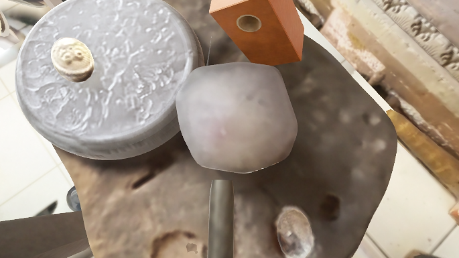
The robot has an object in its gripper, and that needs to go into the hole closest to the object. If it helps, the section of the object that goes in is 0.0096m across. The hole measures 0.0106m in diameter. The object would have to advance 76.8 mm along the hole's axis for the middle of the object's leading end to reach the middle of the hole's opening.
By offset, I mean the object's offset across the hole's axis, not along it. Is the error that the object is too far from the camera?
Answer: No
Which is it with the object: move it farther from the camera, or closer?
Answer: Move it farther from the camera, 1.6 mm.
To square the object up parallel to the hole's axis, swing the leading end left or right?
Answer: Right
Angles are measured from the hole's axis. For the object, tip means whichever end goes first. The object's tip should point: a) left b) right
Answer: b
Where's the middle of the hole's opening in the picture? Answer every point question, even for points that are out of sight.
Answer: [248, 23]
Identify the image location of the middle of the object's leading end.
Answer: [222, 180]
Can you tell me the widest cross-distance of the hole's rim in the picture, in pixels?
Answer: 22 px
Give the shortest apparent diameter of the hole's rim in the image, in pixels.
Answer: 15 px
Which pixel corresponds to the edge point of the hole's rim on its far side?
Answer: [247, 30]
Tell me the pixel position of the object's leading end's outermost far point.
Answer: [222, 181]
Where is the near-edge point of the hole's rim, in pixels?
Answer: [250, 15]
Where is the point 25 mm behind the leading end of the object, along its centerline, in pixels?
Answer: [220, 247]
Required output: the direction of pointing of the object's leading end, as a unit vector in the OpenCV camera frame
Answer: [0.02, -0.97, 0.26]
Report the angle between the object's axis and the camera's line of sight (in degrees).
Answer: 86.7°
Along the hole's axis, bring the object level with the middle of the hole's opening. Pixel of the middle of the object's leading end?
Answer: [248, 21]
